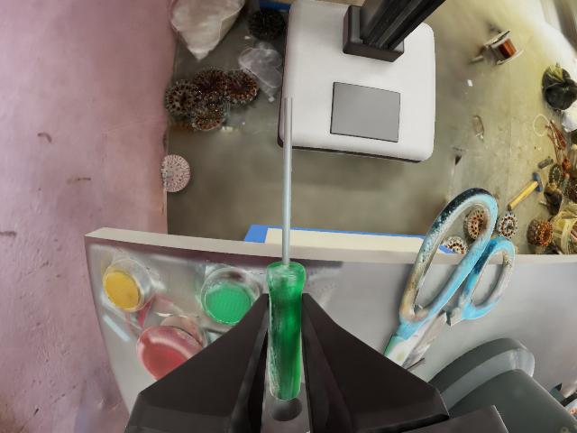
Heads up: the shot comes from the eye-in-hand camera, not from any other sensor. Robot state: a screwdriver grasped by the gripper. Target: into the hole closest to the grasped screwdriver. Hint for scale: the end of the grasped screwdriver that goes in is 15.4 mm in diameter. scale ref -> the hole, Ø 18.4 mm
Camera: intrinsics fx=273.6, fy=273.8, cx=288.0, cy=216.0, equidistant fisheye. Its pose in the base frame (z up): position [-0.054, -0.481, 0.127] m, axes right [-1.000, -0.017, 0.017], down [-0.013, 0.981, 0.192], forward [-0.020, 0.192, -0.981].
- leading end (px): (284, 394)
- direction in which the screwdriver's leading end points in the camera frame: [-0.01, 0.98, 0.19]
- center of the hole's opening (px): (285, 408)
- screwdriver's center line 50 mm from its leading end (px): (285, 316)
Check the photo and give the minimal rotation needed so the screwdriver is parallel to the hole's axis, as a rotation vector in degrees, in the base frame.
[0, 0, 13]
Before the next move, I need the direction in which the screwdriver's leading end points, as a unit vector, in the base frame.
[-0.01, 1.00, 0.00]
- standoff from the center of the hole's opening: 0.0121 m
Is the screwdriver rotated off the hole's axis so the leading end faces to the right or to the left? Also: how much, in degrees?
left, 12.6°
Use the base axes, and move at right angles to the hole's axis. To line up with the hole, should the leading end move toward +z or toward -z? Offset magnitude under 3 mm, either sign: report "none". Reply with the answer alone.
none
